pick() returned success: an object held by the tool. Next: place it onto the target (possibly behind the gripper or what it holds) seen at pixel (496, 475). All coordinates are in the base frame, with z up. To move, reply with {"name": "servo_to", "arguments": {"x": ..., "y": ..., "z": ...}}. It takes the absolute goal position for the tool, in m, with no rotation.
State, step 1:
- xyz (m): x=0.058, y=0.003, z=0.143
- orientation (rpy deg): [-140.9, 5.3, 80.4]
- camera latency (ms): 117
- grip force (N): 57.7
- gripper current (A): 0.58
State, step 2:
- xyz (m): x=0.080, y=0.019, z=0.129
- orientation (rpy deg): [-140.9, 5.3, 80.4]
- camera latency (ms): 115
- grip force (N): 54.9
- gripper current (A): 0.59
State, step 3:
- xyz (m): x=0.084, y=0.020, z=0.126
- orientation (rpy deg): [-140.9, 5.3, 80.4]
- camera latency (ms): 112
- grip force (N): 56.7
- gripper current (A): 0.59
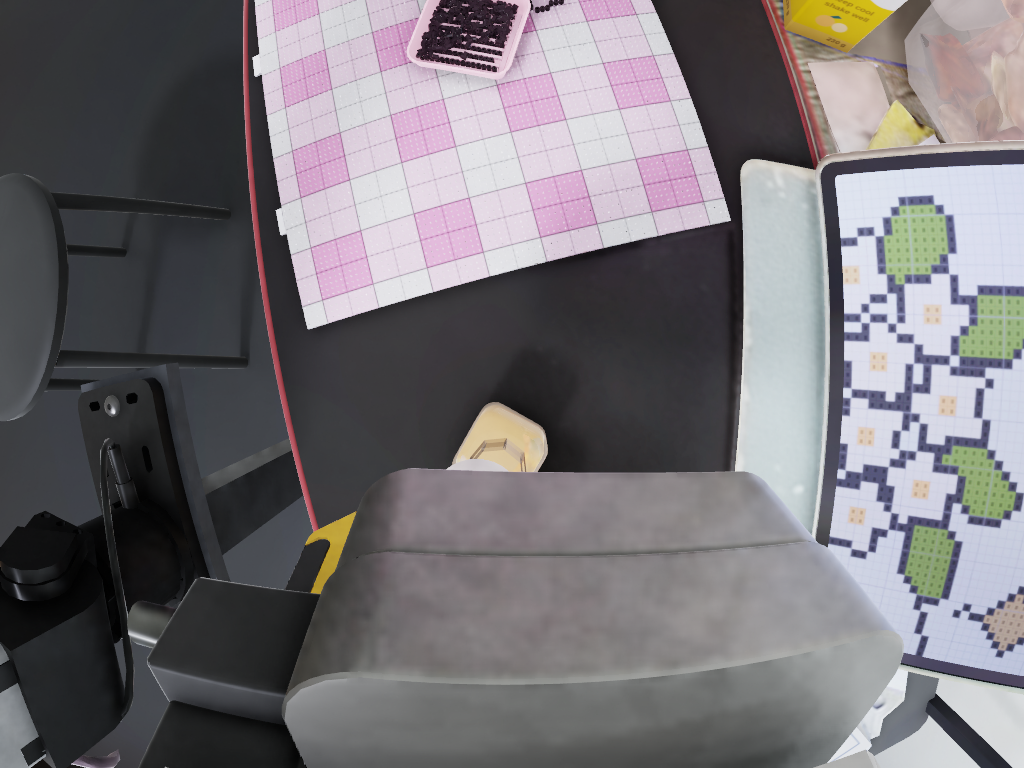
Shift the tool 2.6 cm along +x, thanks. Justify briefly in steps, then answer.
Now at x=0.084, y=0.020, z=0.126
Move by x=0.026, y=0.000, z=0.000
x: 0.084 + 0.026 = 0.110
y: 0.020 + 0.000 = 0.020
z: 0.126 + 0.000 = 0.126
Final answer: {"name": "servo_to", "arguments": {"x": 0.110, "y": 0.020, "z": 0.126}}
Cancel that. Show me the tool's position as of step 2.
x=0.080, y=0.019, z=0.129
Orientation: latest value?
[-140.9, 5.3, 80.4]
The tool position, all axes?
x=0.084, y=0.020, z=0.126
